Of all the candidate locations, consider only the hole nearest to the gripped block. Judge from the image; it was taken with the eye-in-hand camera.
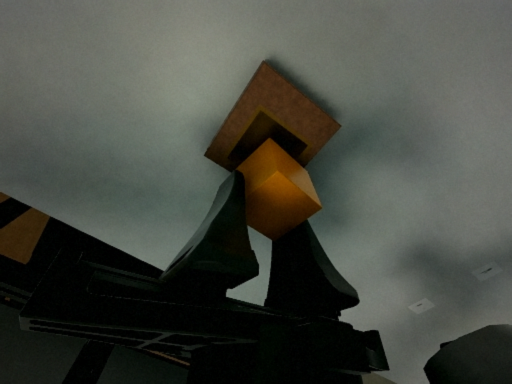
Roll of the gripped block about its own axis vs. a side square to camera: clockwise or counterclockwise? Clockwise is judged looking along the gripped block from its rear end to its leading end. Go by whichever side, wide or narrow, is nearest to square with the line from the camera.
Counterclockwise

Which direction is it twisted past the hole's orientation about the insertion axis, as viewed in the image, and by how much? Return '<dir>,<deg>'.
clockwise,9

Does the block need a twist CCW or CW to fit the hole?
It needs a 9° twist CCW.

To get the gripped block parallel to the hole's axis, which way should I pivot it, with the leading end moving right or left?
Right

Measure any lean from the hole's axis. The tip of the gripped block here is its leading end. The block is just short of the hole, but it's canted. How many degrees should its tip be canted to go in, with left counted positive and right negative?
-3°

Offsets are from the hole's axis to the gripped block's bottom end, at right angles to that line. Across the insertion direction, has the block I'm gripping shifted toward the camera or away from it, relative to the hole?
It has shifted away from the camera.

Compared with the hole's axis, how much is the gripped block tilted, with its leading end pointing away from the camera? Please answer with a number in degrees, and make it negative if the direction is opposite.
-8
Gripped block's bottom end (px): (268, 173)
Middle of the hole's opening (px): (266, 151)
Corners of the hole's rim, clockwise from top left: (260, 109), (308, 145), (272, 187), (226, 158)
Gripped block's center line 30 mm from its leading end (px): (273, 200)
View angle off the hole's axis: 21 degrees
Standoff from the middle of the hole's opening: 0.42 cm
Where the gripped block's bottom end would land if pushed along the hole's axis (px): (268, 170)
